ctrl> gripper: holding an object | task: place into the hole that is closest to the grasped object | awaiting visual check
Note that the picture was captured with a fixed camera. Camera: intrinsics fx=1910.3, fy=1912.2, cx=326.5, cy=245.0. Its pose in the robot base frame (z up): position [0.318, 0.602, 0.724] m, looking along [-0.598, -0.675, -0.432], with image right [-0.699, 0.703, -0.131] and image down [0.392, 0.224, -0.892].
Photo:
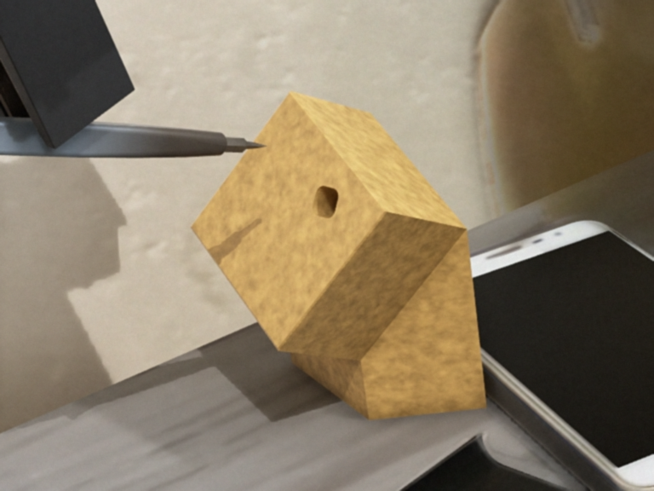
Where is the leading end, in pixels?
(264, 145)

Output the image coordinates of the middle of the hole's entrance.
(325, 202)

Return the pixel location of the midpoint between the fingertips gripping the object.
(70, 109)

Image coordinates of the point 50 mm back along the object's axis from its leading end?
(106, 139)

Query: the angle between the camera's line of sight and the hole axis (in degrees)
41 degrees

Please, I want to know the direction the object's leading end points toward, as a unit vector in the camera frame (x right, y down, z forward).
[0.76, 0.00, 0.64]

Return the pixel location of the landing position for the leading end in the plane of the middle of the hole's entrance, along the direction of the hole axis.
(332, 161)

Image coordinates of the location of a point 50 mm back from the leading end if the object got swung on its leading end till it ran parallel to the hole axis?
(128, 113)

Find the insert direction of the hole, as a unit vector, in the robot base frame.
[-0.86, -0.03, -0.52]

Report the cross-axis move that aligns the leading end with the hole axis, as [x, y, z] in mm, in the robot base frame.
[5.8, 1.3, -9.6]

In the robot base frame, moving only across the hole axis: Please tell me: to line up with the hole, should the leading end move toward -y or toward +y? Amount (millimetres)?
+y, 1.3 mm

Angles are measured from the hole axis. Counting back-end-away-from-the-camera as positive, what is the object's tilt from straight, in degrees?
8 degrees

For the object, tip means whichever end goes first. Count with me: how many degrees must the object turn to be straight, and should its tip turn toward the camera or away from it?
8 degrees, away from the camera.

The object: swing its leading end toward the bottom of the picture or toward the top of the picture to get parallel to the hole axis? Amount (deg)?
Down, 9 degrees

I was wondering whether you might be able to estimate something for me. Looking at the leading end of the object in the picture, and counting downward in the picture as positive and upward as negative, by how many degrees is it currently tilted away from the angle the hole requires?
-9°

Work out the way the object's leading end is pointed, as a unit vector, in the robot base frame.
[-0.92, 0.10, -0.38]
